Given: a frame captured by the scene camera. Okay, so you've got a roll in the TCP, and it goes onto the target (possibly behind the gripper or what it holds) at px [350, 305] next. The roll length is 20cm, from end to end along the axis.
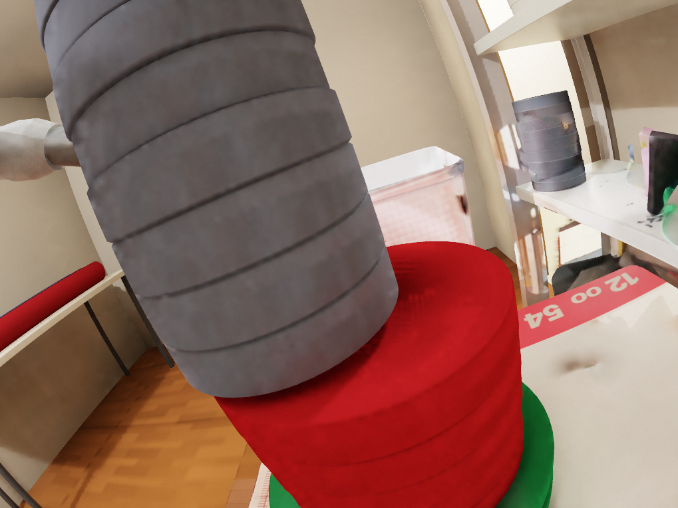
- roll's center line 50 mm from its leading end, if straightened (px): (248, 233)

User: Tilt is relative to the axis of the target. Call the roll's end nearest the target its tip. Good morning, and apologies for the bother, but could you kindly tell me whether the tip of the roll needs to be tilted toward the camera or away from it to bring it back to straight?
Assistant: Toward

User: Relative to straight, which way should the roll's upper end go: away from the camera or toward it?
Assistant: Its upper end should go away from the camera.
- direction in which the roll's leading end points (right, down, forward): [0.33, 0.89, 0.31]
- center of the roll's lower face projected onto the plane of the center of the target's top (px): (291, 329)
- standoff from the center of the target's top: 6.9 mm
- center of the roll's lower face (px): (286, 319)
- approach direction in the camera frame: [0.34, 0.90, 0.28]
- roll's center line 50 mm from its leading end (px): (247, 233)

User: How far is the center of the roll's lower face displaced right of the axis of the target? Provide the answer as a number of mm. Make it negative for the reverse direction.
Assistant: -34.8
